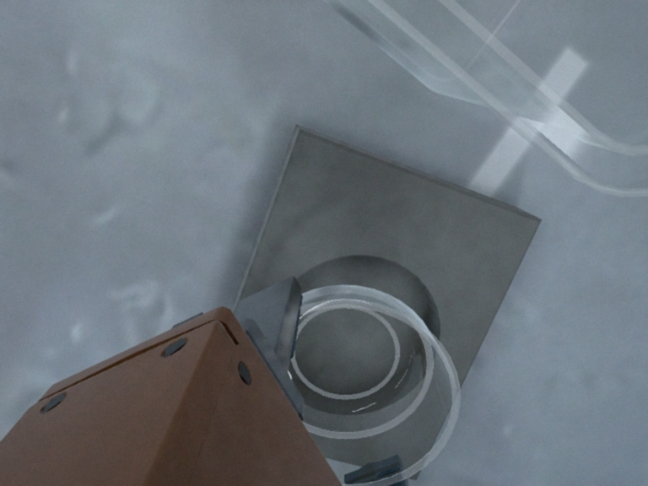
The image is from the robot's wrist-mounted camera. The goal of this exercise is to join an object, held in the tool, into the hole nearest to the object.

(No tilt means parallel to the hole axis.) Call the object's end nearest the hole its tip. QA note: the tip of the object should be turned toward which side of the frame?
Left
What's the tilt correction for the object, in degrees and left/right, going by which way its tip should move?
9° left
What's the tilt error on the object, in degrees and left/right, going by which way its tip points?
9° right
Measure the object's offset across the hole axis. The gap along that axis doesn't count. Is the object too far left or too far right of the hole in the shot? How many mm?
Left, 5.8 mm
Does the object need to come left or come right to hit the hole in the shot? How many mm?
Right, 5.8 mm
